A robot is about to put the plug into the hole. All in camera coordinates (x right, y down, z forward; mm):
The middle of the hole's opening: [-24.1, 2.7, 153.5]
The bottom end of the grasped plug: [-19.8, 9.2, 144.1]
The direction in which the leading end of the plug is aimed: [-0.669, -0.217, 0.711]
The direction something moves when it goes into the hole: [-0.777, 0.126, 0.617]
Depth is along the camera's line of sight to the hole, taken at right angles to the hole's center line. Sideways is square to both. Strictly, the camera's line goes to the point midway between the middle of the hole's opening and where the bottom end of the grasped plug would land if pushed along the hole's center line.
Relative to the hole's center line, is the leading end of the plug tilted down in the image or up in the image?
up
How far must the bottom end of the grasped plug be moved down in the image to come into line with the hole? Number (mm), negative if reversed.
-7.3
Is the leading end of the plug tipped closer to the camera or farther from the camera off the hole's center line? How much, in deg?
10 deg farther
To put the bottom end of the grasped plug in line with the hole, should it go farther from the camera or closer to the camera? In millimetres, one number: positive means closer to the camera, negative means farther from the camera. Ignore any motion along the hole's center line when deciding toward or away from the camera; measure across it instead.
-5.2
